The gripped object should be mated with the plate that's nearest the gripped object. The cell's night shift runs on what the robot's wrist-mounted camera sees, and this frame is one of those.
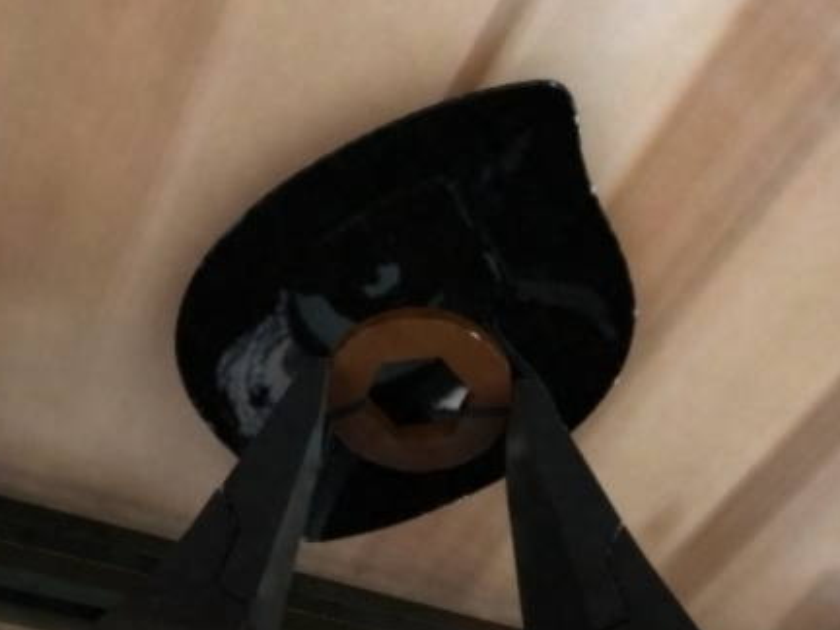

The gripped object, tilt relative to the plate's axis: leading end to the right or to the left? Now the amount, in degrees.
right, 9 degrees
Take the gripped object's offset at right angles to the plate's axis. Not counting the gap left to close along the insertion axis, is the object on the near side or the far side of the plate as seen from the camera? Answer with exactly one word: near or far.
far
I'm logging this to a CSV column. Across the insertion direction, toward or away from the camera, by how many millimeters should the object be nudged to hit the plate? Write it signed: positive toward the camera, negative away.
6.8
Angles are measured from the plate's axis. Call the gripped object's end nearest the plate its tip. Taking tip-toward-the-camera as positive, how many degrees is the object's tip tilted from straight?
-2 degrees
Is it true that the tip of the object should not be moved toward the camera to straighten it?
No
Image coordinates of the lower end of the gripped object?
(417, 385)
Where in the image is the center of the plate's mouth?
(412, 347)
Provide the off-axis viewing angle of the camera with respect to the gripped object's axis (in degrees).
37 degrees
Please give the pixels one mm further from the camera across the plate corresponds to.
4.1
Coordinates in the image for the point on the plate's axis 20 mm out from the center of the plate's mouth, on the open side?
(429, 411)
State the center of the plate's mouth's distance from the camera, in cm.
14.4 cm
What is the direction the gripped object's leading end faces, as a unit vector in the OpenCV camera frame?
[0.05, -0.47, 0.88]
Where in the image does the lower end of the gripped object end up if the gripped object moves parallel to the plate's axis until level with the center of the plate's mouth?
(414, 375)
